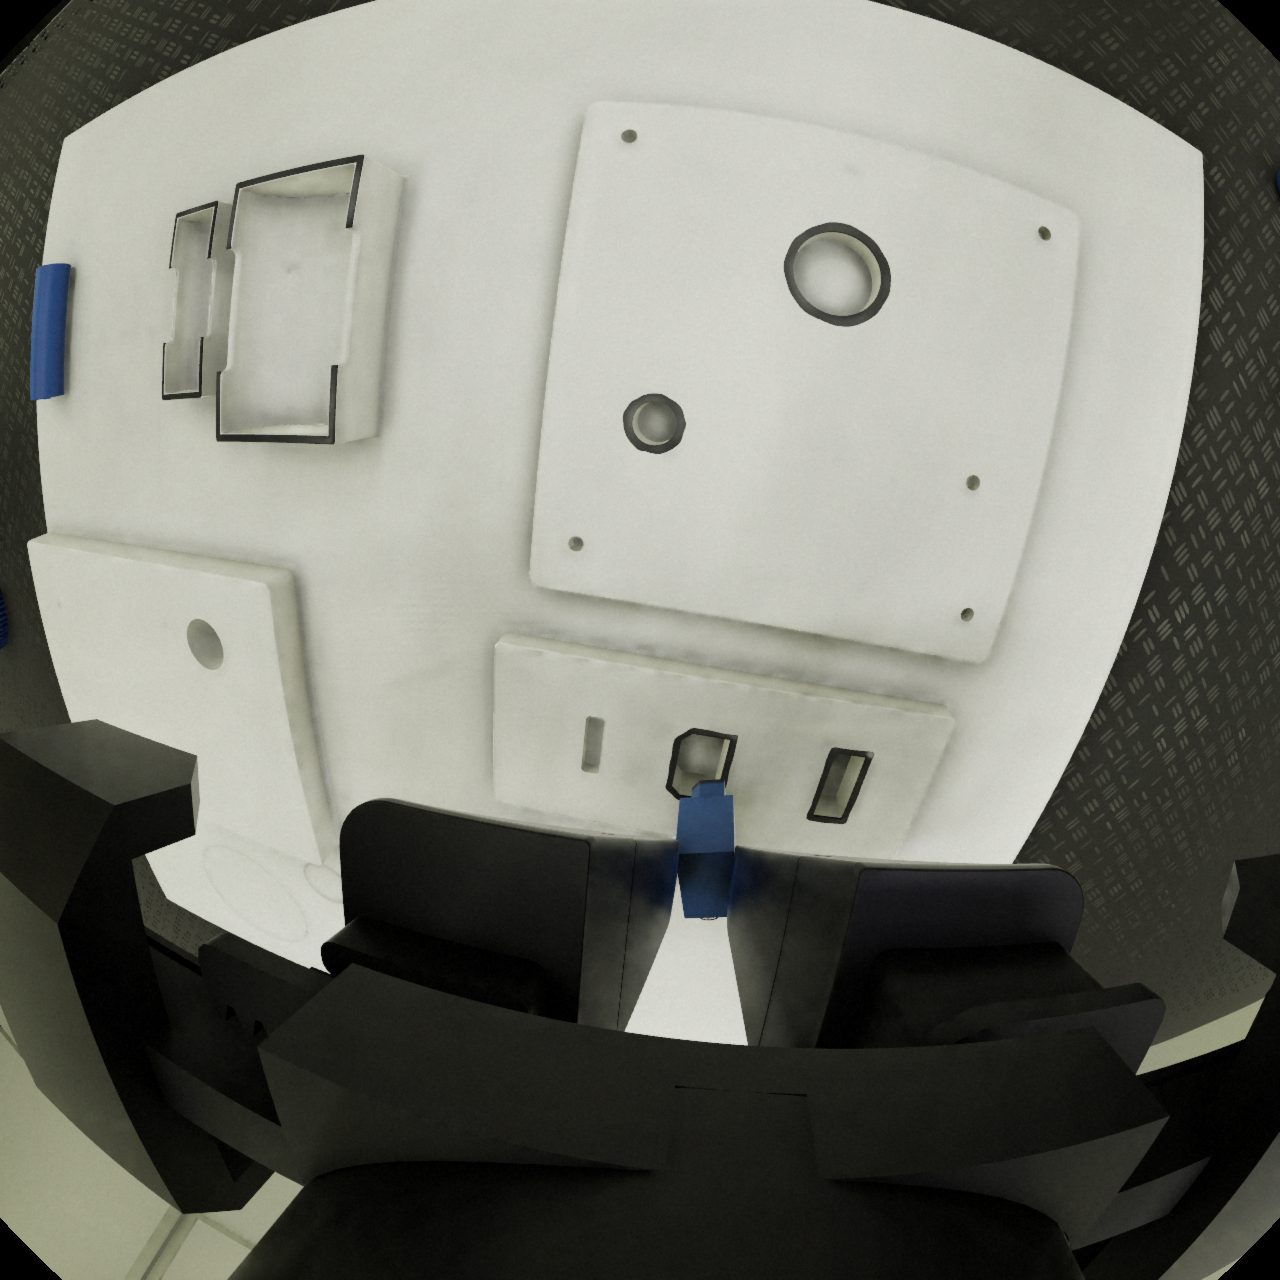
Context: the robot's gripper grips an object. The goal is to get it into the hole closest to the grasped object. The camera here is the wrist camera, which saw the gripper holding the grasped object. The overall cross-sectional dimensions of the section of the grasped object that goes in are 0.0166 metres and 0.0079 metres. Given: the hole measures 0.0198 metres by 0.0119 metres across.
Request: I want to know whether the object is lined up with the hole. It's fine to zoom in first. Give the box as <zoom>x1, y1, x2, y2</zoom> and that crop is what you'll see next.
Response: <zoom>590, 690, 810, 910</zoom>
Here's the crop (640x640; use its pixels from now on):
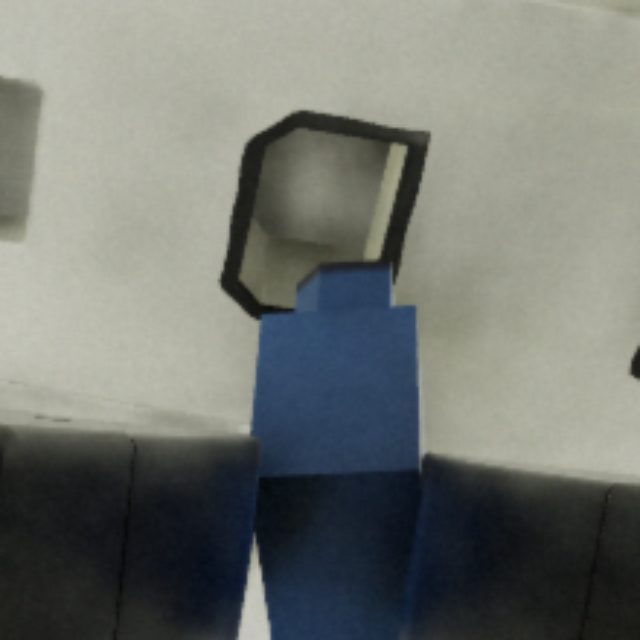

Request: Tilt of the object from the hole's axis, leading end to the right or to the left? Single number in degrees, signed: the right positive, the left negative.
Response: -0.4

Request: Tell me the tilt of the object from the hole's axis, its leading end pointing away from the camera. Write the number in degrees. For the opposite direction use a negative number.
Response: -1.3

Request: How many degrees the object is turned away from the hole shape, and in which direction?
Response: 15.6° counterclockwise

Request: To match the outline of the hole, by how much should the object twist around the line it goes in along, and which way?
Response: Clockwise, 15.6°.

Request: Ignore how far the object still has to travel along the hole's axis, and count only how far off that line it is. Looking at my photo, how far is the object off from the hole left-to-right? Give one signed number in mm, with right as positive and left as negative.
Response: +3.1 mm

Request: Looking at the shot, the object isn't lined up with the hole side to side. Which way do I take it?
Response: Left

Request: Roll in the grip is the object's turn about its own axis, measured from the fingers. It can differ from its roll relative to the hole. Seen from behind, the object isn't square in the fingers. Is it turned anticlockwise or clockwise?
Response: anticlockwise

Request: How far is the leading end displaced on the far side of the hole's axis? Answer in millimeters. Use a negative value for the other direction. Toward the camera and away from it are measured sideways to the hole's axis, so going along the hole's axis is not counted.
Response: 5.5

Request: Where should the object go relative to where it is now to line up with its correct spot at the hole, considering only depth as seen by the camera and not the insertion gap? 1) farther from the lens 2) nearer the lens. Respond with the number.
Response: 2
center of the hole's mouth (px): [318, 228]
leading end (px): [350, 338]
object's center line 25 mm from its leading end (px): [344, 557]
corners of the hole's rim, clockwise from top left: [269, 122], [409, 145], [363, 325], [232, 304]
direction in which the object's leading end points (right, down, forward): [0.11, -0.42, 0.90]
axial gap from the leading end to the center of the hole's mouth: 8.2 mm
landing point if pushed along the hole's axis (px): [352, 279]
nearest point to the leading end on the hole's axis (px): [315, 285]
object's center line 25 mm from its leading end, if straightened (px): [342, 551]
